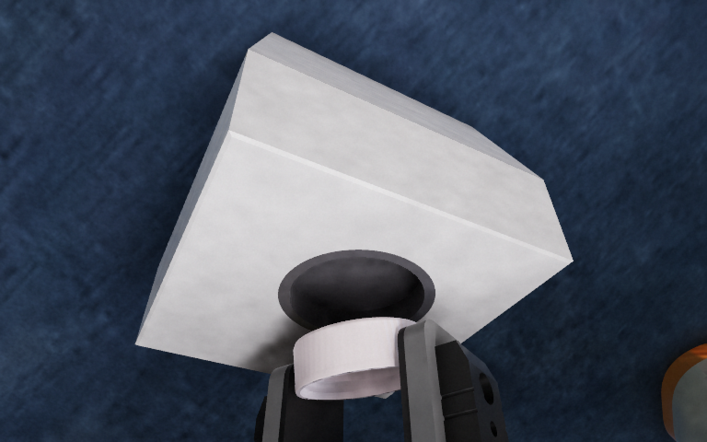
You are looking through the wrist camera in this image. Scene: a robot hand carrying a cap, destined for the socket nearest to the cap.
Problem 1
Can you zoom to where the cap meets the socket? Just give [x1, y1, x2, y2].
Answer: [220, 172, 490, 442]
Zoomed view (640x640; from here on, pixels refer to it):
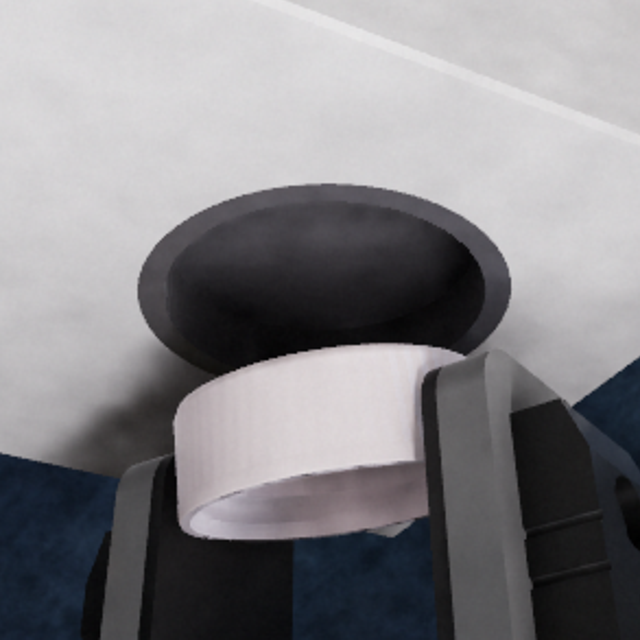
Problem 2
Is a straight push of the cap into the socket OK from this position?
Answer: Not yet. Swing the cap's back end 7° to the left and 13° toward the viewer, pivoting on its leading end. Move the cap 7.0 mm toward the viewer. Then slide it straight in.
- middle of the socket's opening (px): (324, 300)
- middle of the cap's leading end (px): (327, 392)
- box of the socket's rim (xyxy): [163, 201, 484, 382]
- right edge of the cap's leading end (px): (479, 370)
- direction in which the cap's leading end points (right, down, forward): [-0.14, -0.87, 0.48]
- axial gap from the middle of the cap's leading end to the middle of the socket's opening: 6.6 mm
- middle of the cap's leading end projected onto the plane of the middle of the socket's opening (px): (326, 336)
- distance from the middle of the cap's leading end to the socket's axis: 7.0 mm
